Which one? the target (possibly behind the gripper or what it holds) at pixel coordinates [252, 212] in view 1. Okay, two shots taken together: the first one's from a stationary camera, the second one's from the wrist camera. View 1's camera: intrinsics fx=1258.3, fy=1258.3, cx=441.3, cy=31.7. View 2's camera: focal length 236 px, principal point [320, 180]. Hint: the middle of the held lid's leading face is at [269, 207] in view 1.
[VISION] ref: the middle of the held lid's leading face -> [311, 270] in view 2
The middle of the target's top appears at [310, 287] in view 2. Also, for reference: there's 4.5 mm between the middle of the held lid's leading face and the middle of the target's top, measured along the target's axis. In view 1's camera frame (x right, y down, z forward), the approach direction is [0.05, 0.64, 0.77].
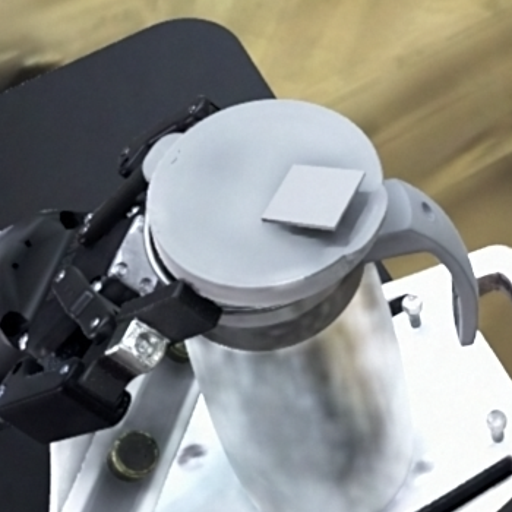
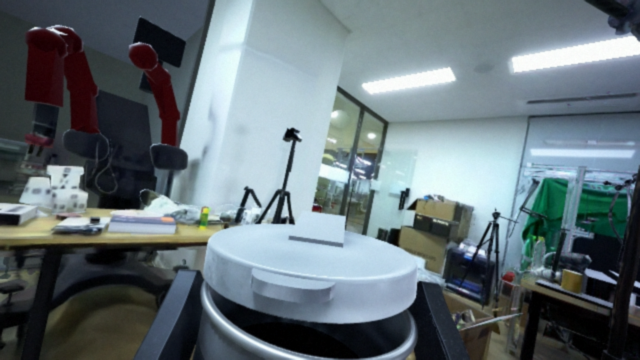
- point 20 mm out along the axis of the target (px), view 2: [320, 239]
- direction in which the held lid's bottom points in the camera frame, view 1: [0.02, 0.70, 0.72]
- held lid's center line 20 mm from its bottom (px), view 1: [262, 174]
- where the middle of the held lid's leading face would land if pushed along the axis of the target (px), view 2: [308, 280]
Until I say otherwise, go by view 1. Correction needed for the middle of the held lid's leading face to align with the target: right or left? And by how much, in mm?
left, 6 mm
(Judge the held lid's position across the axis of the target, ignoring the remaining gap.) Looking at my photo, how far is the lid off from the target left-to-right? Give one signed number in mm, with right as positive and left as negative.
+6 mm
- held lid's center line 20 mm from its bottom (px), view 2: [316, 225]
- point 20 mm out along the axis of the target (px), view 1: [243, 183]
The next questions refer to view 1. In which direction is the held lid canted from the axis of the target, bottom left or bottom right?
left
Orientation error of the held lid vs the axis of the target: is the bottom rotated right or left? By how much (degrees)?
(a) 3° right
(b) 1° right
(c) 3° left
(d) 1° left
c
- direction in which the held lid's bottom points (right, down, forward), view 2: [-0.12, 0.99, -0.04]
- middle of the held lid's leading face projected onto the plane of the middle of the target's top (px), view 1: [271, 213]
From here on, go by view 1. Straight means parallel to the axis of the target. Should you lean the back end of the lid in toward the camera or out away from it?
toward
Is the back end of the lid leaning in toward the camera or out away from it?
away
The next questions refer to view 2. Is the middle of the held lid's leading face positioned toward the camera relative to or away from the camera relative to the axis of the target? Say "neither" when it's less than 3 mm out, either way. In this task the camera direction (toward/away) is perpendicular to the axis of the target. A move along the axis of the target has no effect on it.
away
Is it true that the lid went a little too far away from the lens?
Yes
